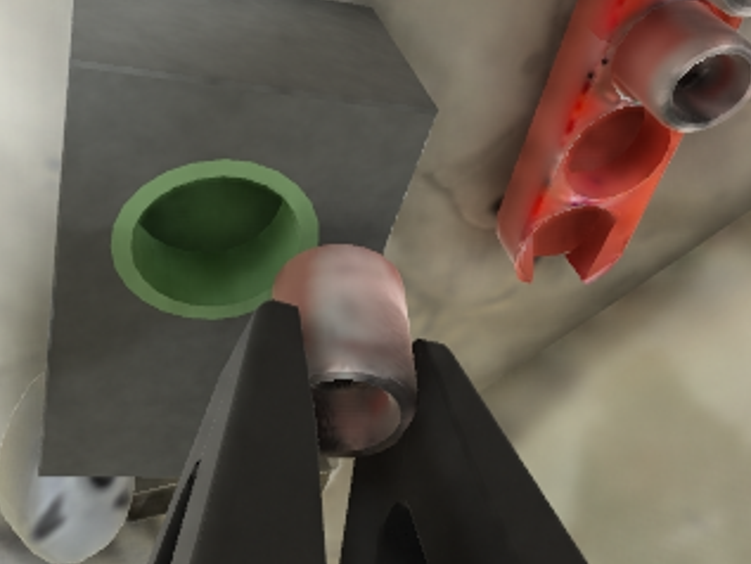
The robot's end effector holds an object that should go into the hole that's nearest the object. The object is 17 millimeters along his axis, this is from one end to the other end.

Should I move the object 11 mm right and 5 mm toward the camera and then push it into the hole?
No. That move goes the wrong way. Tilt the object's tail end 10° right, pivoting on its leading end. Move the object 11 mm left and 5 mm toward the camera. Then guide it straight in.
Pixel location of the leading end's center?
[337, 294]
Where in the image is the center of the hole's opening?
[217, 245]
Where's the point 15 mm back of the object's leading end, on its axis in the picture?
[344, 403]
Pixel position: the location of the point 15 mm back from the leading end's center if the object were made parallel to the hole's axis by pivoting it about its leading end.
[373, 401]
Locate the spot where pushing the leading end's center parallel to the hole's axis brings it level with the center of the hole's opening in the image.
[324, 255]
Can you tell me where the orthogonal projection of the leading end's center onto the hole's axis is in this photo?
[224, 285]
